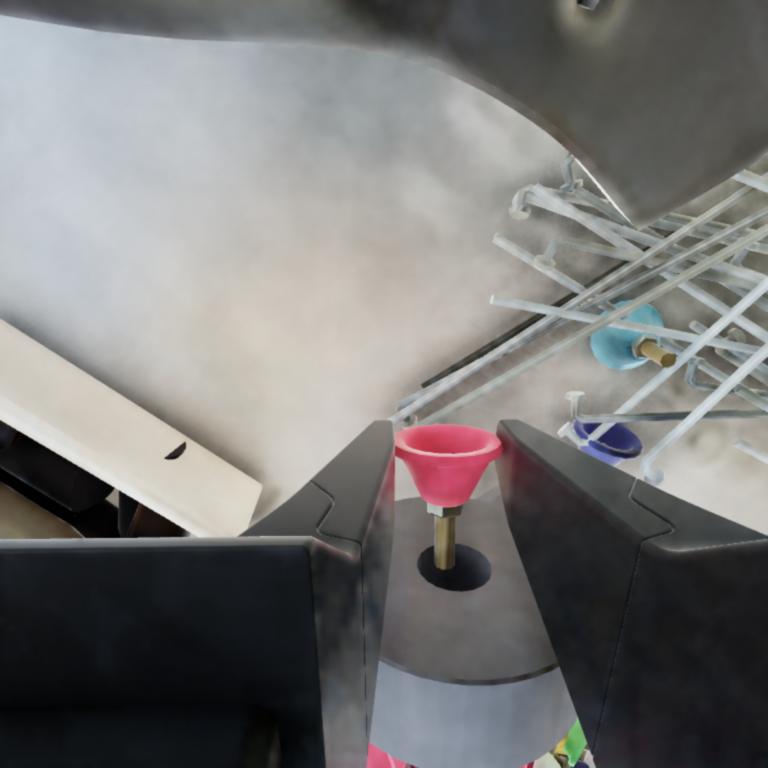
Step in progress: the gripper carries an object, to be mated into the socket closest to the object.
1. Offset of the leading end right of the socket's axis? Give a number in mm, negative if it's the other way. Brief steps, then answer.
Leading end at (444, 564), socket at (454, 565)
Gap along the axis ≈ 4.9 mm
Pushed straight in, it lands at (443, 583)
Its miss has a component of 9.8 px left
Scale that way ≈ 4.5 px/mm
Offset = 9.8 / 4.5 = 2.2 mm
Final answer: -2.2
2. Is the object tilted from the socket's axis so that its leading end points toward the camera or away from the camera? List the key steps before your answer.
If it were straight, the object would be seen about 53° from end-on
It's seen about 60° from end-on
Its back end leans 60 - 53 = 7° away from the camera, so its leading end points toward the camera
Final answer: toward
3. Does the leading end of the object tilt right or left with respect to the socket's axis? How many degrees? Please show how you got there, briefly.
Leading end at (444, 564)
20 mm back along its center line: (445, 476)
If it were straight, that would be at (449, 482)
The difference has a component of 4.7 px left
At about 4.89 px/mm, that's 4.7 / 4.89 = 1.0 mm
Its back end leans asin(1.0 / 20) = 3° that way, so its leading end points right
Final answer: 3° right
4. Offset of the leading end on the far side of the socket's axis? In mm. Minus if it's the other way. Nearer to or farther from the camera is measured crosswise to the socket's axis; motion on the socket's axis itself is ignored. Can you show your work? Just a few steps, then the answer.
Leading end at (444, 564), socket at (454, 565)
Gap along the axis ≈ 4.9 mm
Pushed straight in, it lands at (443, 583)
Its miss has a component of 18.6 px toward the camera
Scale that way ≈ 2.92 px/mm
Offset = 18.6 / 2.92 = 6.4 mm
Final answer: -6.4
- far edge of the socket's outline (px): (455, 543)
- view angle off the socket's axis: 53°
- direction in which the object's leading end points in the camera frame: [0.01, 0.98, 0.20]
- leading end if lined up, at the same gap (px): (455, 547)
